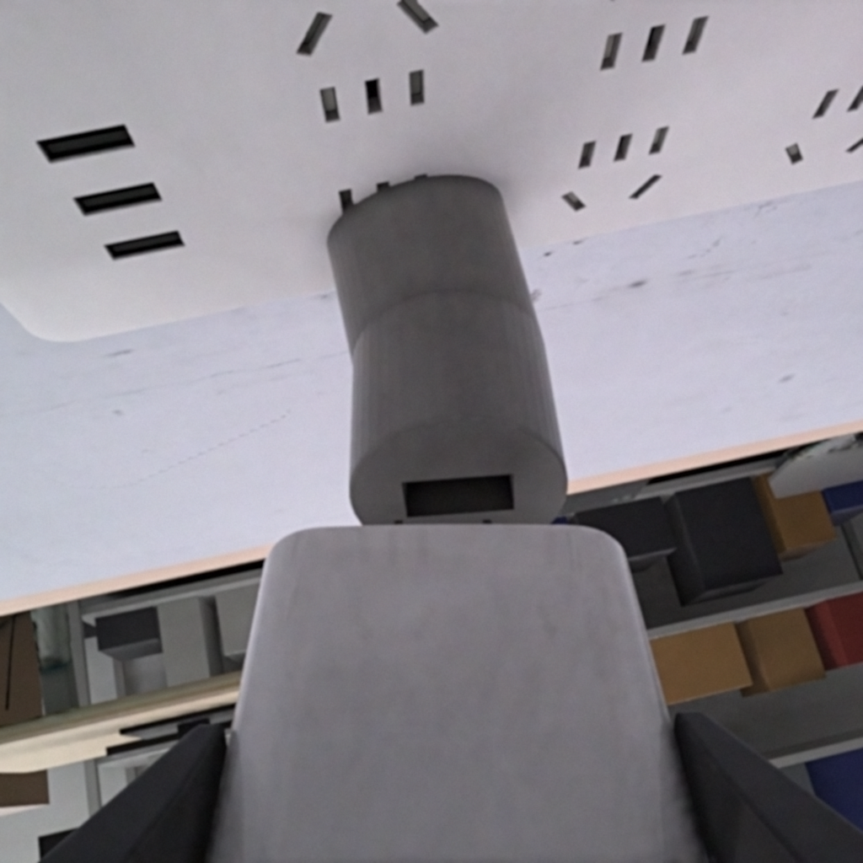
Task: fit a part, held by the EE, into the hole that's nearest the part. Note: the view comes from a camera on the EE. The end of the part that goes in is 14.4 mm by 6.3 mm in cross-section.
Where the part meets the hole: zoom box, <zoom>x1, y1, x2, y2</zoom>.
<zoom>170, 343, 690, 863</zoom>
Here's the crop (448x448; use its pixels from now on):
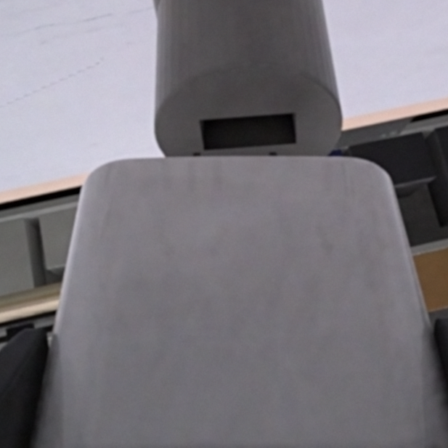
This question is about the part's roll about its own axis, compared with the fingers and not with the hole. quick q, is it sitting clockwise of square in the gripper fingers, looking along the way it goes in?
yes
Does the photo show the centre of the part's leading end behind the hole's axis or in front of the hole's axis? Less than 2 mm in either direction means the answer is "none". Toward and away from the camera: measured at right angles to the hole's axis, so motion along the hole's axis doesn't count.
behind
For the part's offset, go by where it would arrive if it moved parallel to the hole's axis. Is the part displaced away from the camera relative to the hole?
Yes
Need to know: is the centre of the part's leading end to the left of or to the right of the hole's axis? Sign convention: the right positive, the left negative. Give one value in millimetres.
-2.8
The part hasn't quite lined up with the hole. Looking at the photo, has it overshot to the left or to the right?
It has overshot to the left.
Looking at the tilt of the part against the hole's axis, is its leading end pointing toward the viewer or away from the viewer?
away
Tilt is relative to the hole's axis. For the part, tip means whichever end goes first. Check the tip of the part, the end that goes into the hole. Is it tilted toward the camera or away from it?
Away from it
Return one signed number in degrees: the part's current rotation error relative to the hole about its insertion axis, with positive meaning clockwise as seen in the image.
5
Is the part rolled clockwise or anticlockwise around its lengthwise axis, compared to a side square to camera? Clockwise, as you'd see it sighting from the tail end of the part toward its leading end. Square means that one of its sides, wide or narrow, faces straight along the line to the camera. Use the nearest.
clockwise
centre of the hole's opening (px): (248, 132)
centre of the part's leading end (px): (234, 158)
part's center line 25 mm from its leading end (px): (237, 263)
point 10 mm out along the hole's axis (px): (251, 178)
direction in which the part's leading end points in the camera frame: [-0.01, -0.55, 0.84]
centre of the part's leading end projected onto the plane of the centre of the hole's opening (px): (233, 144)
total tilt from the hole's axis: 13 degrees
